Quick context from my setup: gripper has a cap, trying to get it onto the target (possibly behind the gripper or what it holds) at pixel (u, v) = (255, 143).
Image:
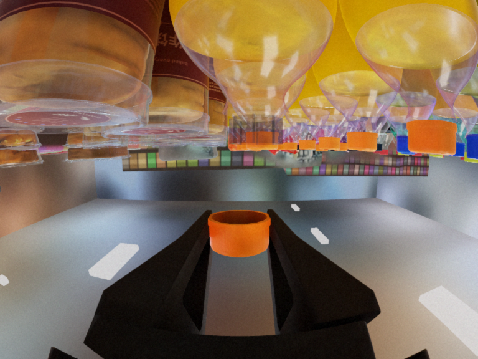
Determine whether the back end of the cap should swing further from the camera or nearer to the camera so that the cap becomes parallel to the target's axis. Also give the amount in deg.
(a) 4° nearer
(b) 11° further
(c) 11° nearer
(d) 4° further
d
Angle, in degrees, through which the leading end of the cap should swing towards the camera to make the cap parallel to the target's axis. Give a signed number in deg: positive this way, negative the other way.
4
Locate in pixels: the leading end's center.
[239, 216]
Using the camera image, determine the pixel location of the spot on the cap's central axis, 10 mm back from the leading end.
[239, 235]
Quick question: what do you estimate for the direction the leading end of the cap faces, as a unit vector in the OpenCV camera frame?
[-0.01, -1.00, -0.07]
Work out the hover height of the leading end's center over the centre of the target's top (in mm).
35.8
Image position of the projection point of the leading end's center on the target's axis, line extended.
[255, 215]
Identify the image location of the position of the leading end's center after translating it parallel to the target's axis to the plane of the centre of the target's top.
[239, 143]
